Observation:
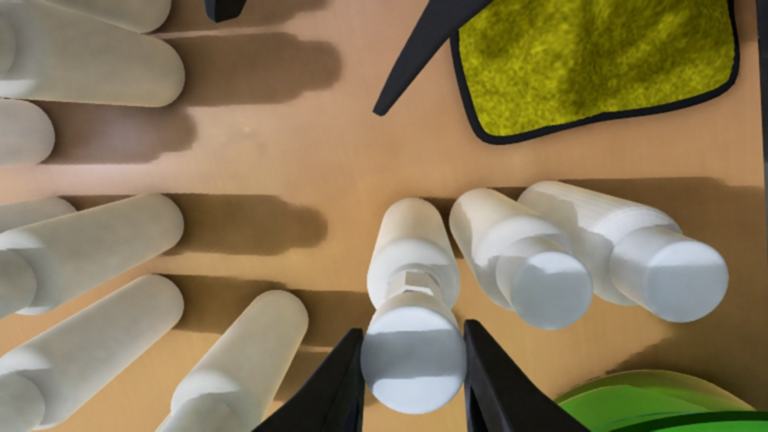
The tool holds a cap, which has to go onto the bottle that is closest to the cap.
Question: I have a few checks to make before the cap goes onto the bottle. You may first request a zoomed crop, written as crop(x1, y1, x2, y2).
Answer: crop(340, 210, 560, 430)
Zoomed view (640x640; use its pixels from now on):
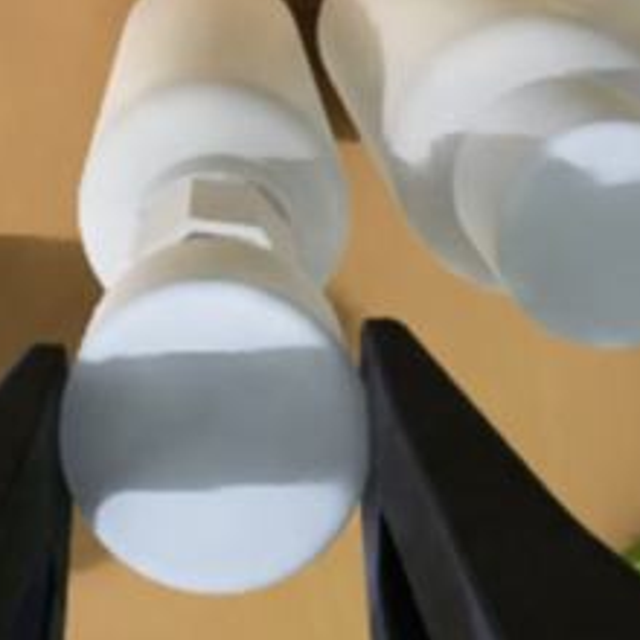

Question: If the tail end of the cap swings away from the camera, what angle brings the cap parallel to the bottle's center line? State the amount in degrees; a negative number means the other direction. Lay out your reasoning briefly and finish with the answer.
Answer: If it were straight, the cap would be seen about 26° from end-on
It's seen about 13° from end-on
Its tail end leans 26 - 13 = 13° toward the camera, so its leading end points away from the camera
Final answer: 13

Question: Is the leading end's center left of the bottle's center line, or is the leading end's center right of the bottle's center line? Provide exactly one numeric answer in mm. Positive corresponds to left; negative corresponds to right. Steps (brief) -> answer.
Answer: Leading end at (214, 370), bottle at (214, 302)
Gap along the axis ≈ 22.8 mm
Pushed straight on, it lands at (213, 276)
Its miss has a component of 1.2 px left
Scale that way ≈ 8.99 px/mm
Offset = 1.2 / 8.99 = 0.1 mm
Final answer: 0.1

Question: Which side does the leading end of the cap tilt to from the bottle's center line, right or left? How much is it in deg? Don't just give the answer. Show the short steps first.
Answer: Leading end at (214, 370)
20 mm back along its center line: (214, 429)
If it were straight, that would be at (216, 484)
The difference has a component of 1.2 px left
At about 12.56 px/mm, that's 1.2 / 12.56 = 0.1 mm
Its tail end leans asin(0.1 / 20) = 0° that way
Final answer: 0 degrees
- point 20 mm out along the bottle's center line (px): (216, 386)
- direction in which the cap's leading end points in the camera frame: [0.07, 0.03, 1.00]
